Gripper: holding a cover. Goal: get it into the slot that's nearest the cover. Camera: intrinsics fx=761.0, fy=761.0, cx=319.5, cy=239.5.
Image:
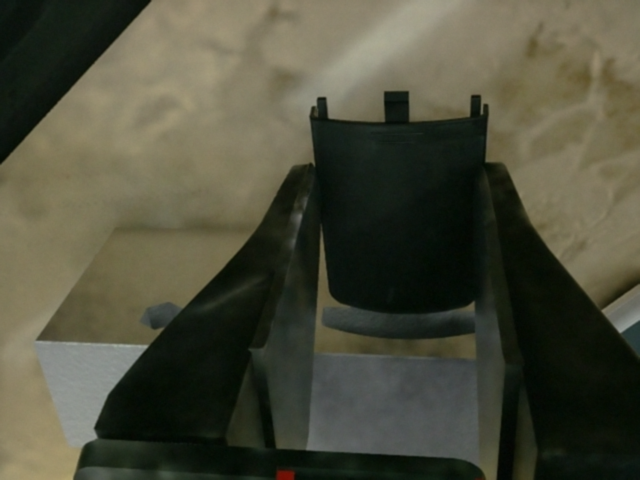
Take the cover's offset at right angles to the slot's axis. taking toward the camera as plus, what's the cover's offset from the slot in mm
-2 mm

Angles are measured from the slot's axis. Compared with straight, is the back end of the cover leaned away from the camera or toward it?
Toward the camera

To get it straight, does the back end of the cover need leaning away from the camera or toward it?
Away from the camera
